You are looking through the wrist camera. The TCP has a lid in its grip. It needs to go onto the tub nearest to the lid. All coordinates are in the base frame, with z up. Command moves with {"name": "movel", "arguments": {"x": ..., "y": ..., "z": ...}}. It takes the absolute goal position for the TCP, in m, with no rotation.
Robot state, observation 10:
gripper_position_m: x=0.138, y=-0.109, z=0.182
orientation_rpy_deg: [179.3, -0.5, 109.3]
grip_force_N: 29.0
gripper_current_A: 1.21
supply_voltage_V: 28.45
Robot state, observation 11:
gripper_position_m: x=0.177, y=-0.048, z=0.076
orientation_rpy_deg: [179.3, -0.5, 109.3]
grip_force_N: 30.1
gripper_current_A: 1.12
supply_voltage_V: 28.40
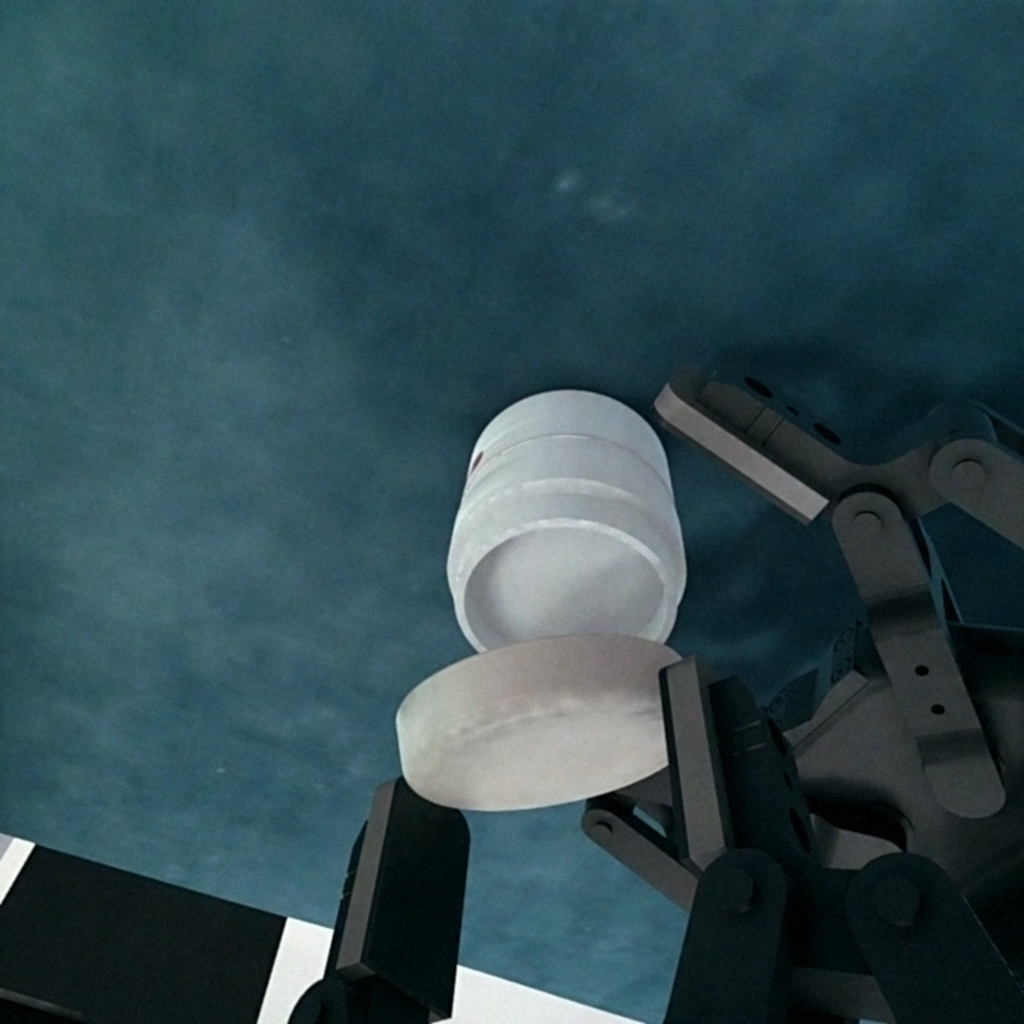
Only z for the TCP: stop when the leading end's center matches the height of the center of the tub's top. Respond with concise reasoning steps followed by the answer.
Now at x=0.177, y=-0.048, z=0.076
Move by x=0.000, y=0.000, z=-0.016
x: 0.177 + 0.000 = 0.177
y: -0.048 + 0.000 = -0.048
z: 0.076 - 0.016 = 0.060
=> {"name": "movel", "arguments": {"x": 0.177, "y": -0.048, "z": 0.060}}
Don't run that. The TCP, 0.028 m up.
{"name": "movel", "arguments": {"x": 0.177, "y": -0.048, "z": 0.104}}
